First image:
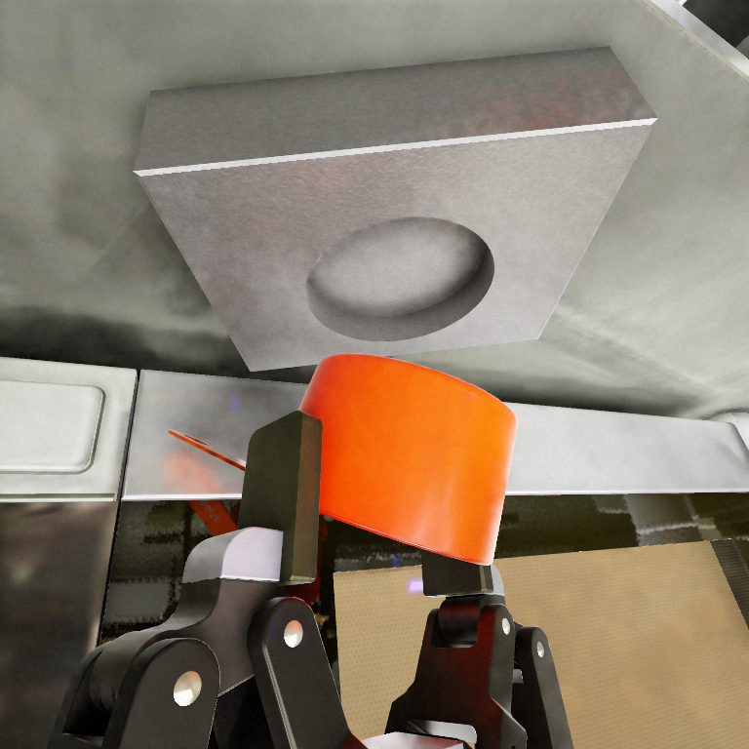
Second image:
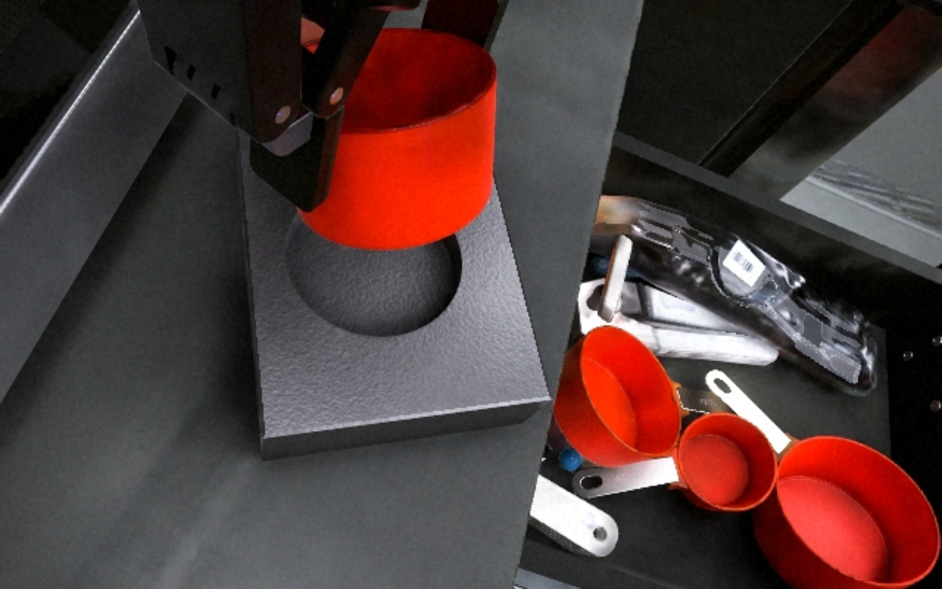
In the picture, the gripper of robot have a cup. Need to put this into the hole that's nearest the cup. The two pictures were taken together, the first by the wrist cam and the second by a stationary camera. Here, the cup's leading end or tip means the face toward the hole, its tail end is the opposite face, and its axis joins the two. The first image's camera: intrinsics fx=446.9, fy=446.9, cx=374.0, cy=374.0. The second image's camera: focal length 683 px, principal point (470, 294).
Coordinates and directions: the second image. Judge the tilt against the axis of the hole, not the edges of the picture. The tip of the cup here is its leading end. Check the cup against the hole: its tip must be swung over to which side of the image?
Left

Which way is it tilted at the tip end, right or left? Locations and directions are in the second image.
right

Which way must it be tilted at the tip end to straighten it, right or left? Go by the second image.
left

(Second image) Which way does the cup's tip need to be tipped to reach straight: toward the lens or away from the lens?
Away from the lens, by 18.7°.

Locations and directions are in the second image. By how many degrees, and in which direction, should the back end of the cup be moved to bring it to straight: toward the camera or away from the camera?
18.7°, toward the camera

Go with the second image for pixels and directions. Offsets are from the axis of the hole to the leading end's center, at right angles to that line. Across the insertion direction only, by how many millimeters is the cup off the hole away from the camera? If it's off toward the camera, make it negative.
+1 mm

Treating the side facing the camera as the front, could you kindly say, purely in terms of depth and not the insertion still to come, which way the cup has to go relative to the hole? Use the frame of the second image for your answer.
Toward the front
